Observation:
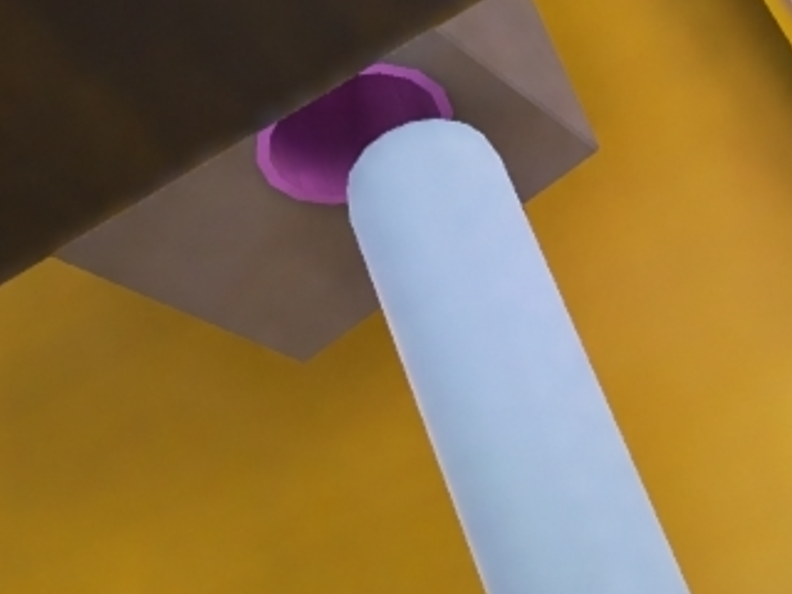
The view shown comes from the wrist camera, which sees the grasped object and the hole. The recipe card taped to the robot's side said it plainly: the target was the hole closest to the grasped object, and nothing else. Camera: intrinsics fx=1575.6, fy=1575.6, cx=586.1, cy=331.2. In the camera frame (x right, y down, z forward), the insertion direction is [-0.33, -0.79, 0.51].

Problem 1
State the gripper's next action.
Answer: Tilt the grasped object's back end 3° nearer to the camera, pivoting on its leading end. Shift the grasped object 3.8 mm to the left. Then slide it straight in.
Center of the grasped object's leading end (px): [415, 162]
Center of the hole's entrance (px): [356, 137]
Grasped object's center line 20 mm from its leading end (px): [499, 371]
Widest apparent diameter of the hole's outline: 175 px
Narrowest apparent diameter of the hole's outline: 115 px
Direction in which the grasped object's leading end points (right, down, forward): [-0.36, -0.81, 0.46]
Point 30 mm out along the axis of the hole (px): [464, 448]

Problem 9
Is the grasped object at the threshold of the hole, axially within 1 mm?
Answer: No
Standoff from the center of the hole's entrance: 4.3 mm
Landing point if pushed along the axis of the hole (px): [401, 123]
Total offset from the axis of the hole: 3.8 mm
